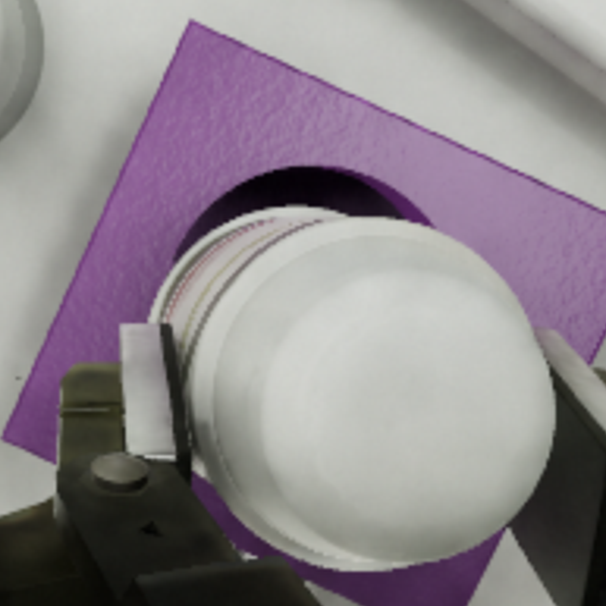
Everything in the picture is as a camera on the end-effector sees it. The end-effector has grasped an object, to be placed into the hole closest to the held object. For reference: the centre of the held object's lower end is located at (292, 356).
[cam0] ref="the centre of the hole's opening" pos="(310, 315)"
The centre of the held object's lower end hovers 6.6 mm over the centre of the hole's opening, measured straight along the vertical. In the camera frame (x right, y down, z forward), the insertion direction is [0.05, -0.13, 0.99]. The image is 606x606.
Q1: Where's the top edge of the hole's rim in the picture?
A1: (313, 164)
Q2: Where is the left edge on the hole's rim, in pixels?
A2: (161, 314)
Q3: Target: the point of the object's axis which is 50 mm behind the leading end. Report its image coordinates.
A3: (368, 396)
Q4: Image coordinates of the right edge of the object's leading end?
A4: (439, 356)
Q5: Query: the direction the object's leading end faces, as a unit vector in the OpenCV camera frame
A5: [-0.05, -0.08, 1.00]
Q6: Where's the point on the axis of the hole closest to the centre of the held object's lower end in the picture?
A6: (314, 319)
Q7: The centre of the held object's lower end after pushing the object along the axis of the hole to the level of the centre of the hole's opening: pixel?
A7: (289, 350)
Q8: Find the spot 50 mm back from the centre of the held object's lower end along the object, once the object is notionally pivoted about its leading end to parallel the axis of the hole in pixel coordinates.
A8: (319, 418)
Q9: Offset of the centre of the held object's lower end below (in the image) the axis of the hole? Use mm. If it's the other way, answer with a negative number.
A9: 5.5
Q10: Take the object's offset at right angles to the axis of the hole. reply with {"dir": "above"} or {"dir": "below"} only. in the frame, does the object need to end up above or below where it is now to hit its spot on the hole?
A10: {"dir": "above"}
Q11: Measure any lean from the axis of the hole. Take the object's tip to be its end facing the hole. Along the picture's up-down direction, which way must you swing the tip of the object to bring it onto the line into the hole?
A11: Upward
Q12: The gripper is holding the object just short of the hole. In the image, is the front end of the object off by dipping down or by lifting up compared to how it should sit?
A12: down
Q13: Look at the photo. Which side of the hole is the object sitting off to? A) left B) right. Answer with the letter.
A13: A
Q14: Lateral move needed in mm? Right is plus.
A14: 3.1 mm
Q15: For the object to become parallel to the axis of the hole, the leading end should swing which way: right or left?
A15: right
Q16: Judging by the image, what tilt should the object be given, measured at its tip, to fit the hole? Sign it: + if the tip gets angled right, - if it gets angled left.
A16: 6°
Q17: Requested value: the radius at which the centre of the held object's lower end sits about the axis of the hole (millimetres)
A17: 6.3 mm
